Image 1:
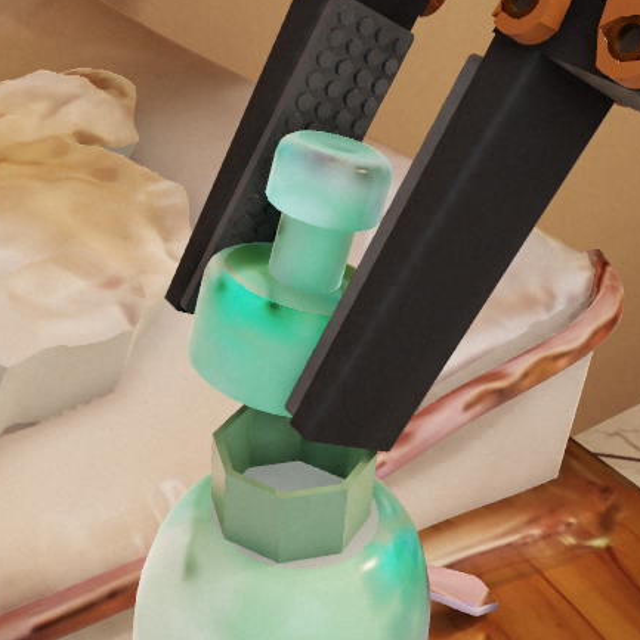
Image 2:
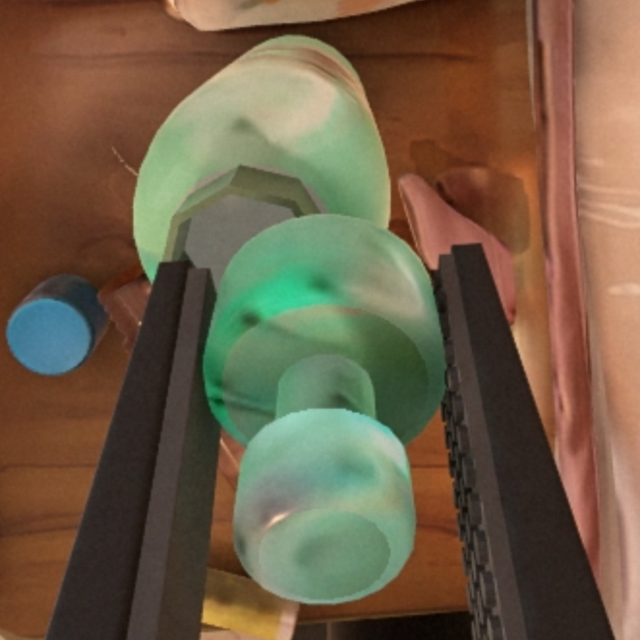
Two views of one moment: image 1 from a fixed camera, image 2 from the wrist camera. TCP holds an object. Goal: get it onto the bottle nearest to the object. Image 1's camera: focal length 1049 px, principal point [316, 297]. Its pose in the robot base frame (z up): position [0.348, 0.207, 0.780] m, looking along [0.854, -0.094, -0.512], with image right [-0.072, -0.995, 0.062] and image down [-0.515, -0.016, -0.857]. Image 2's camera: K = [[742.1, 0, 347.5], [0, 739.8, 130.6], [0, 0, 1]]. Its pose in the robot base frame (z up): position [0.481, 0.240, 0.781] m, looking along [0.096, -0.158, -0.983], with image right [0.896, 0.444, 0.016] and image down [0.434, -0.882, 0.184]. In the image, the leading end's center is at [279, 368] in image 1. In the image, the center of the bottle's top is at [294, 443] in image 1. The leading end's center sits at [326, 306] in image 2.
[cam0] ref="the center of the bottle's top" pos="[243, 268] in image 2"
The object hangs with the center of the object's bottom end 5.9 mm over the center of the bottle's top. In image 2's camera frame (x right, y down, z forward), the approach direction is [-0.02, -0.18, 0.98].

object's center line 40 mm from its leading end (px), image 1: [336, 158]
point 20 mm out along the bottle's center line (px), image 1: [300, 345]
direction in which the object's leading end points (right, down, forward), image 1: [-0.25, 0.89, 0.39]
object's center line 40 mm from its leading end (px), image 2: [324, 537]
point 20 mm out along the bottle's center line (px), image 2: [225, 321]
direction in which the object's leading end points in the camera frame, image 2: [-0.02, -0.40, 0.92]
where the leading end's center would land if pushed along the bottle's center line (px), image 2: [326, 291]
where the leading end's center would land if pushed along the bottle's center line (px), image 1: [277, 395]

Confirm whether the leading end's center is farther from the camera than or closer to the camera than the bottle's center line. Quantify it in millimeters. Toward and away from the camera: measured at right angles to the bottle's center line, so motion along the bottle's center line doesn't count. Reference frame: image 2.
farther, 1.7 mm

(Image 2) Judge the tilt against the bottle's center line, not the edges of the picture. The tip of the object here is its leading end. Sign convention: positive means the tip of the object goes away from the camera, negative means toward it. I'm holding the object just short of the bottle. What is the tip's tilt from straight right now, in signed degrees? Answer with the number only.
-13

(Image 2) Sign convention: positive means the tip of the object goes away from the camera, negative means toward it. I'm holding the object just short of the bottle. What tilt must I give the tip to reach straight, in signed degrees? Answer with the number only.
13

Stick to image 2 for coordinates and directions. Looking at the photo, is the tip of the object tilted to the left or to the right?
To the left.
